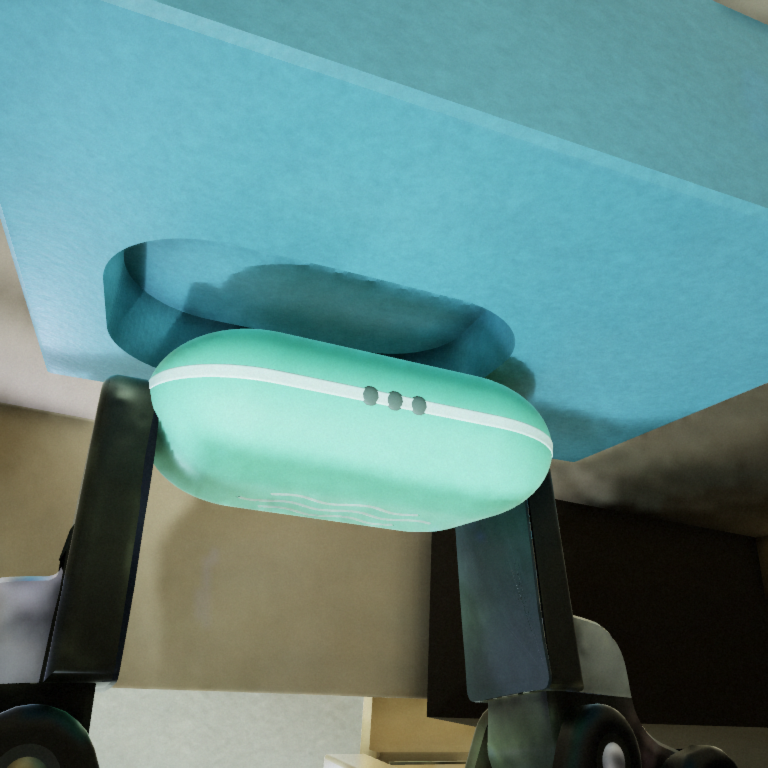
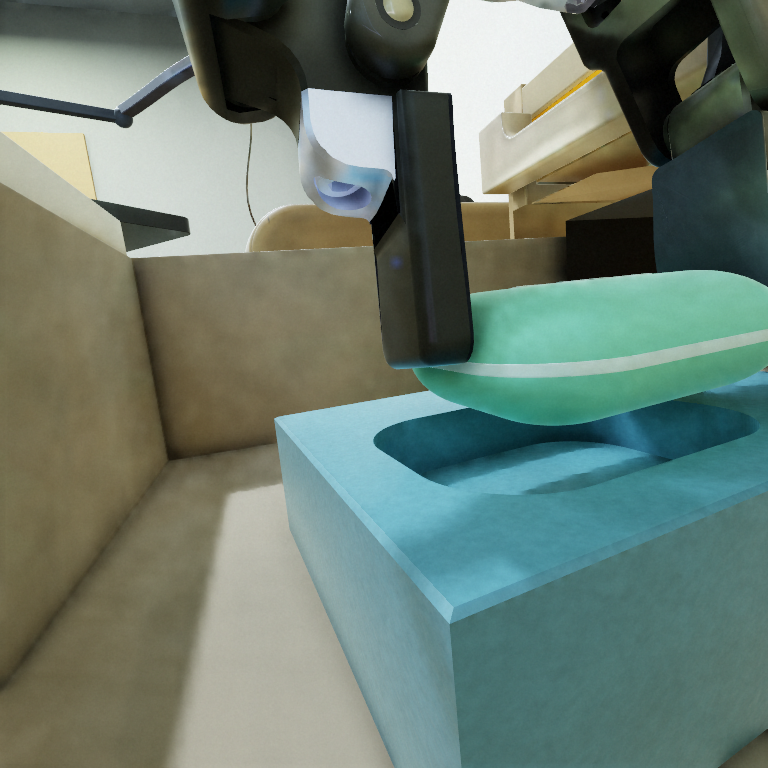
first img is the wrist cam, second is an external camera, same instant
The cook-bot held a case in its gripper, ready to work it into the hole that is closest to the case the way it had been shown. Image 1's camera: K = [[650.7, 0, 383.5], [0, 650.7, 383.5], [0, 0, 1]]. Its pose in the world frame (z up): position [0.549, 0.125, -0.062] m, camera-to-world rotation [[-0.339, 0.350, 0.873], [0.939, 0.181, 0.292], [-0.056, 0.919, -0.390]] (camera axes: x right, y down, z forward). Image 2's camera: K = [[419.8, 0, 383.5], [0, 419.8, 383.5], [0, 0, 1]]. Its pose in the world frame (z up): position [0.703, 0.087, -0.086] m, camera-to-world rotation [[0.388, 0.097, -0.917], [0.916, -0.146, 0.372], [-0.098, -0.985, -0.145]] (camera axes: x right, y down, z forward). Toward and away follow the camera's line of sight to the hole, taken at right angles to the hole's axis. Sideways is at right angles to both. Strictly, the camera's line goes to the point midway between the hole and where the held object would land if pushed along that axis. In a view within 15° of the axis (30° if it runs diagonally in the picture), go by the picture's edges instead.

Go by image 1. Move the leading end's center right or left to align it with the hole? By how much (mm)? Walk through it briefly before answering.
Leading end at (351,381), hole at (308,345)
Gap along the axis ≈ 4.4 mm
Pushed straight in, it lands at (353,356)
Its miss has a component of 45.2 px right
Scale that way ≈ 6.1 px/mm
Offset = 45.2 / 6.1 = 7.4 mm
Final answer: left, 7.4 mm
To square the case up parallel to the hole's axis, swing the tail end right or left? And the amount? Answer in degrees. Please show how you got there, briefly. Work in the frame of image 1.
Leading end at (351,381)
20 mm back along its center line: (338,502)
If it were straight, that would be at (341,501)
The difference has a component of 3.1 px left
At about 6.56 px/mm, that's 3.1 / 6.56 = 0.5 mm
Its tail end leans asin(0.5 / 20) = 1° that way, so its leading end points right
Final answer: right, 1°
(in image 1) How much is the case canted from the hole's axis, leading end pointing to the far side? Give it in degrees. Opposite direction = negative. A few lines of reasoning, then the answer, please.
If it were straight, the case would be seen about 67° from end-on
It's seen about 68° from end-on
Its tail end leans 68 - 67 = 1° to the far side, so its leading end points to the near side
Final answer: -1
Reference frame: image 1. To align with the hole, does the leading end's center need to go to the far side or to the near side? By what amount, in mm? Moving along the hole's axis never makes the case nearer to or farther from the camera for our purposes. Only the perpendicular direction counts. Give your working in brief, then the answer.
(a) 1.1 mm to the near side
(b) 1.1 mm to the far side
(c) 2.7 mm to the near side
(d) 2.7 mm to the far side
Image 1: leading end at (351,381), hole at (308,345)
Image 2: leading end at (582,395), hole at (548,425)
Let g be the gap along the axis, d the offset away from image 1's camera, and s the offset to the right in image 1
s ≈ 7.4 mm
In image 1 it looks 5.0 mm out along the axis: 0.9 g + 0.43 d - 0.02 s = 5.0
In image 2 it looks 6.3 mm across the axis (right is positive): 0.84 d + 0.55 s = 6.3
Solving: g = 4.5 mm, d = 2.7 mm
Final answer: c
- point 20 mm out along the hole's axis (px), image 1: (295,464)
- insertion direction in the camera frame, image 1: [0.06, -0.92, 0.39]
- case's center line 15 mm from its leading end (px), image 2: (580,316)
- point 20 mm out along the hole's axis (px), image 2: (543,317)
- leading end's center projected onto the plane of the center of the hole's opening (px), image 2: (582,418)
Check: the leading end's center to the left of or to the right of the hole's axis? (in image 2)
right
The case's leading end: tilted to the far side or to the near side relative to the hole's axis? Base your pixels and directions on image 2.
far side
